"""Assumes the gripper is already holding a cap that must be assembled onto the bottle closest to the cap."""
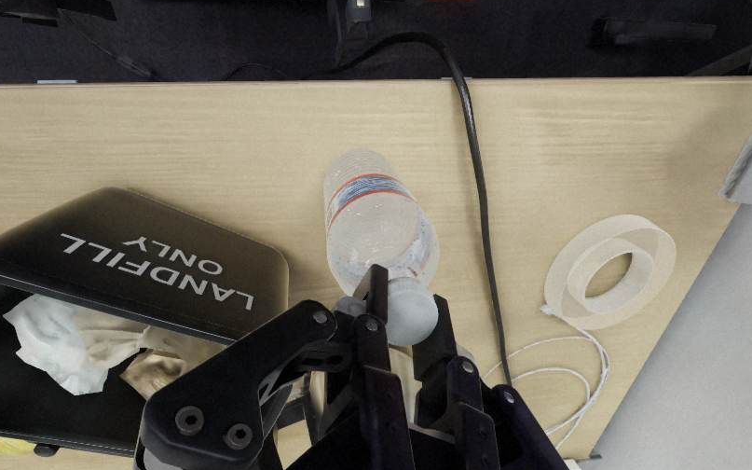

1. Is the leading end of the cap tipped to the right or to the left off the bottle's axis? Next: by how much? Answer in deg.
0°
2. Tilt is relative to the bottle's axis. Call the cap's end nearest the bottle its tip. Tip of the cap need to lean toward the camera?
Yes
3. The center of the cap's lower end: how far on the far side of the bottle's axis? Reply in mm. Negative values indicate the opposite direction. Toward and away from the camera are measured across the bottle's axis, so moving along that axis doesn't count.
-1.7
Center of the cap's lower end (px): (402, 306)
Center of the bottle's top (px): (398, 296)
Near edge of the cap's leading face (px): (392, 278)
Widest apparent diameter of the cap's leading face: 65 px
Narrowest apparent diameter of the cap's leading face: 56 px
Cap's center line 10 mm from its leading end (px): (405, 317)
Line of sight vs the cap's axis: 29°
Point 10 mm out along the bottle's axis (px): (402, 308)
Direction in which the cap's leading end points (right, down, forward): [-0.09, -0.47, 0.88]
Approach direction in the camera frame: [-0.14, -0.58, 0.80]
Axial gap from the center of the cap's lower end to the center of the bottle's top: 10.9 mm
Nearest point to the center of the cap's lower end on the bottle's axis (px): (402, 309)
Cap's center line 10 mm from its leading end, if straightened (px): (406, 319)
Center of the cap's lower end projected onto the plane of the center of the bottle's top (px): (397, 293)
